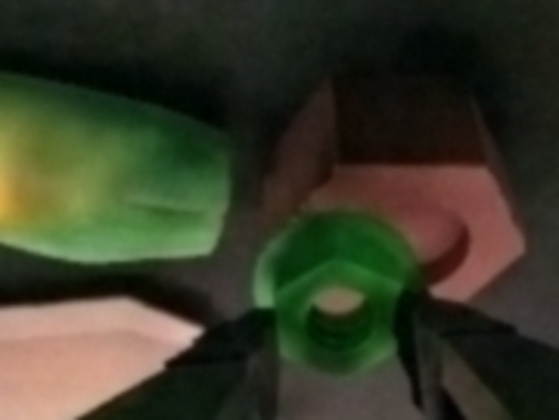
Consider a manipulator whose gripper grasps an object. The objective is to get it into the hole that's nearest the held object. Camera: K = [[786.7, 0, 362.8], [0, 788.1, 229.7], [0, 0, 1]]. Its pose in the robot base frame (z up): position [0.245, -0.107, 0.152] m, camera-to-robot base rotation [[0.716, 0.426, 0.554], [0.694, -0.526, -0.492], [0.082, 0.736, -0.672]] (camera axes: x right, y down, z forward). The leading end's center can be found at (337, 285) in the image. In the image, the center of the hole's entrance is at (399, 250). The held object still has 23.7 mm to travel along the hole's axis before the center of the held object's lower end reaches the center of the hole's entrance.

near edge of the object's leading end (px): (326, 209)
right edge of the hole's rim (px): (470, 242)
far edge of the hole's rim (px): (402, 294)
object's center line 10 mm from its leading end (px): (339, 311)
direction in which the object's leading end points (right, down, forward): [-0.07, -0.44, 0.90]
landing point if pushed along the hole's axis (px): (331, 199)

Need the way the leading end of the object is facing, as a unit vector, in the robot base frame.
[0.26, -0.26, -0.93]

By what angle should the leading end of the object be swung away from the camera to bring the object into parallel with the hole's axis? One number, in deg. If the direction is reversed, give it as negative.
-22

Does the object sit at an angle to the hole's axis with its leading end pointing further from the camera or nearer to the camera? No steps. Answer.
further

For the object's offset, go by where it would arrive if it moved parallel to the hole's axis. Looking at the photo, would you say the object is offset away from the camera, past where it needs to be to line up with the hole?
No

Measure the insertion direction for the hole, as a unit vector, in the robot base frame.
[0.00, 0.00, -1.00]

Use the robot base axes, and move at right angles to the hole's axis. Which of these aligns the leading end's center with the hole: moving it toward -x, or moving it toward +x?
+x

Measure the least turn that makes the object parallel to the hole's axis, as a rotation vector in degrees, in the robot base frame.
[15, 15, 0]
